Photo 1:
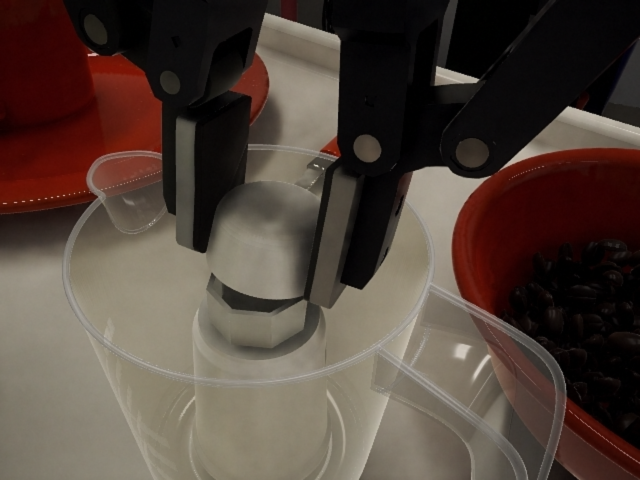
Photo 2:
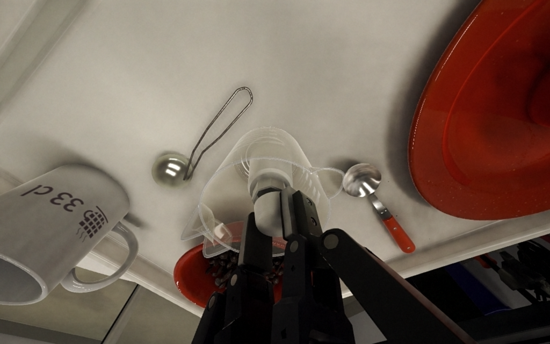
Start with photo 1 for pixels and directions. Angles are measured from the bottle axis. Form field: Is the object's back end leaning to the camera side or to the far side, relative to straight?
The back end leans 3° to the far side.
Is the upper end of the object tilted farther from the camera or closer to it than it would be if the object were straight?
farther
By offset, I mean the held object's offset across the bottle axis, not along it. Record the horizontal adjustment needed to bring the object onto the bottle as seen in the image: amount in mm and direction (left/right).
2.9 mm left
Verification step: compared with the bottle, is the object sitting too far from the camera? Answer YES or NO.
YES
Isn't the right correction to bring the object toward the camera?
Yes
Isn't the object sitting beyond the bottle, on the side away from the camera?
Yes
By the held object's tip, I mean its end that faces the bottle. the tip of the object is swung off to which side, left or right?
left
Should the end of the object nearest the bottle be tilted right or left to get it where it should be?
right
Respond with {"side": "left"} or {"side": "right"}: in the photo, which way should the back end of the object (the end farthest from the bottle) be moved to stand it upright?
{"side": "left"}
